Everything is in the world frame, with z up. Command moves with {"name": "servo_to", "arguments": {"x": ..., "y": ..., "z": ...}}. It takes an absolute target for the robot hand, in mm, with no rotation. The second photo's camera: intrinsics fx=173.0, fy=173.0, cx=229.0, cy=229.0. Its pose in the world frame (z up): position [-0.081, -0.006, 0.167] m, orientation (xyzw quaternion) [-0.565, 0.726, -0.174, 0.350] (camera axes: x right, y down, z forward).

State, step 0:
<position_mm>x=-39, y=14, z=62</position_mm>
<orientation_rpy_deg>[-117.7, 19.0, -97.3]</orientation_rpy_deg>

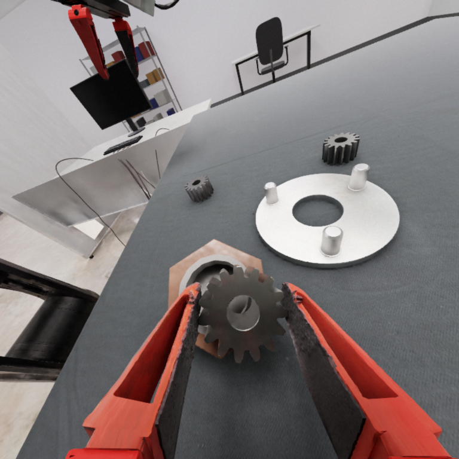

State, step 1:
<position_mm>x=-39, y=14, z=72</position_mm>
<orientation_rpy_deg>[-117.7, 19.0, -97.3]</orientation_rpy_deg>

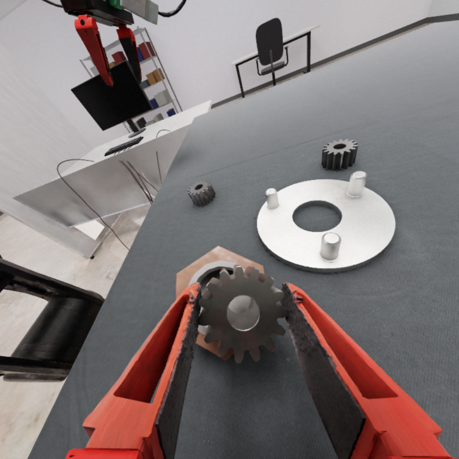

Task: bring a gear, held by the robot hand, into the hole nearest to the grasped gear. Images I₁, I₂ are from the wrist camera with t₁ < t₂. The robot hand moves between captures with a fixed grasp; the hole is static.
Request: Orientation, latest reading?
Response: [-117.7, 19.0, -97.3]
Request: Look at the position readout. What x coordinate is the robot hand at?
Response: -39
